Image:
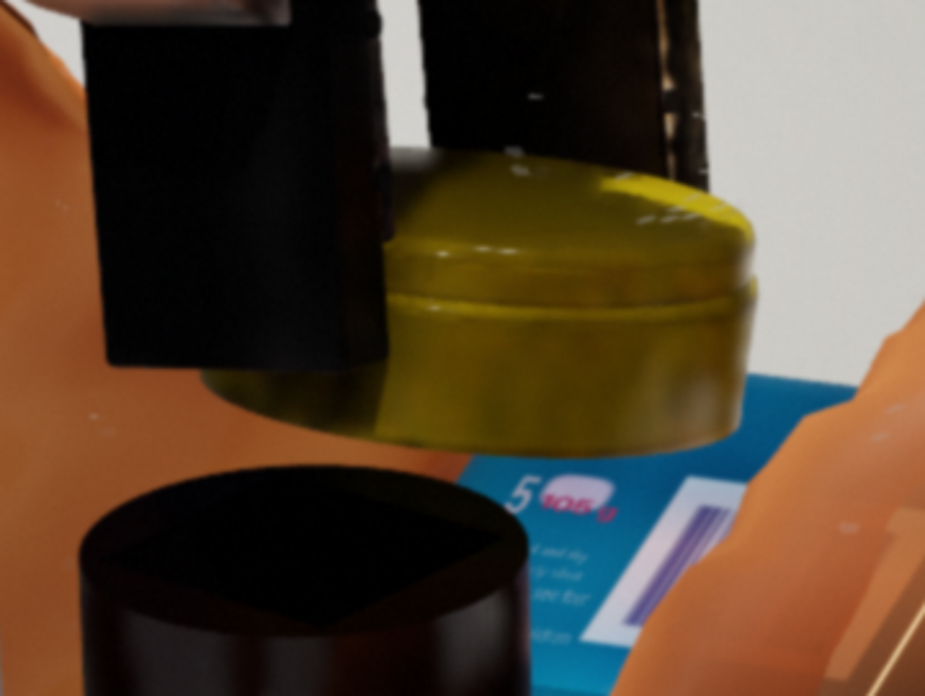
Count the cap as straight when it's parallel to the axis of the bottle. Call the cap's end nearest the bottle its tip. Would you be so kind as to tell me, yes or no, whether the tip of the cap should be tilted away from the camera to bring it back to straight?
Yes

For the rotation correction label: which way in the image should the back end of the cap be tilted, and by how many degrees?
Left, 6.1°

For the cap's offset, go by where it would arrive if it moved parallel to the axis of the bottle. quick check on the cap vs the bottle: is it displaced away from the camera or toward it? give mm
away from the camera, 12.0 mm

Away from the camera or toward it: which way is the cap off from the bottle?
away

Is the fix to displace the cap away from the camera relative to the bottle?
No

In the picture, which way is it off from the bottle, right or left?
right

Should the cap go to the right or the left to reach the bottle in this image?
The left
